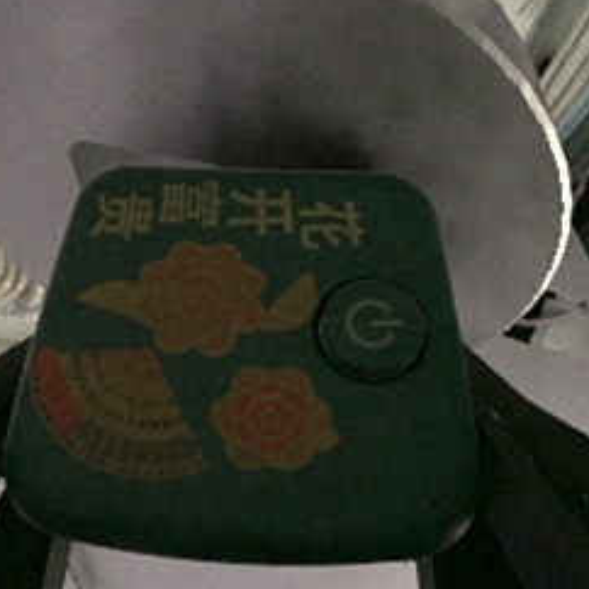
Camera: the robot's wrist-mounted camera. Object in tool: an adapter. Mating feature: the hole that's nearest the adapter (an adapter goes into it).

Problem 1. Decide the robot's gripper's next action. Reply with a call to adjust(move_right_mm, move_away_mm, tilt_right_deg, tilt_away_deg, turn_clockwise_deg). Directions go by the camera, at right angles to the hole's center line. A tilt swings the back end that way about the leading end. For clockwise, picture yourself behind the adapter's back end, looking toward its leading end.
adjust(-8.9, 12.7, -10, 0, 1)
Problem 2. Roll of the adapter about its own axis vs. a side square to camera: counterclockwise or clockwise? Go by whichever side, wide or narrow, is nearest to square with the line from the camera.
Counterclockwise
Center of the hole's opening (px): (213, 255)
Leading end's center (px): (257, 254)
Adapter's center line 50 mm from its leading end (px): (242, 514)
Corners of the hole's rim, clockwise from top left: (63, 137), (367, 189), (328, 336), (118, 291)
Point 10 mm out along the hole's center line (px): (200, 292)
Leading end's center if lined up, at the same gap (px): (207, 272)
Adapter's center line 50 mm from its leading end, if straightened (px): (187, 504)
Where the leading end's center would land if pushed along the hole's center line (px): (262, 236)
